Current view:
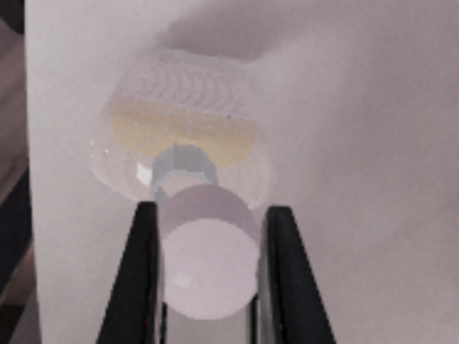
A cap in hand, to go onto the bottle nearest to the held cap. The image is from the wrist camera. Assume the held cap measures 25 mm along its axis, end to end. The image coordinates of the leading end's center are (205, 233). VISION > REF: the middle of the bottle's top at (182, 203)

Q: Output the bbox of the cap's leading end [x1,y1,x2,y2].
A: [154, 184, 256, 280]

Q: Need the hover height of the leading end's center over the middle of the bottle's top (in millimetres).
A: 12 mm

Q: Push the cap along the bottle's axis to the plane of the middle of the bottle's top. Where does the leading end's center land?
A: (203, 212)

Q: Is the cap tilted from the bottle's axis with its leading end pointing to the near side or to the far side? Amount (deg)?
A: Far side, 8 degrees

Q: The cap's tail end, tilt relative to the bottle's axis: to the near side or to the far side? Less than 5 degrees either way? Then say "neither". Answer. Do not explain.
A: Near side

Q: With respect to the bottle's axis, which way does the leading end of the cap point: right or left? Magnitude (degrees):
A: 0 degrees

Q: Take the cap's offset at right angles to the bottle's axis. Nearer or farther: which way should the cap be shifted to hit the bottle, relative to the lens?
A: Nearer

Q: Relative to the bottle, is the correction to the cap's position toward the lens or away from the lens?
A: Toward the lens

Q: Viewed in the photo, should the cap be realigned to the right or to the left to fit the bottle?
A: Left

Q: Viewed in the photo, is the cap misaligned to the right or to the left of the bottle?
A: Right
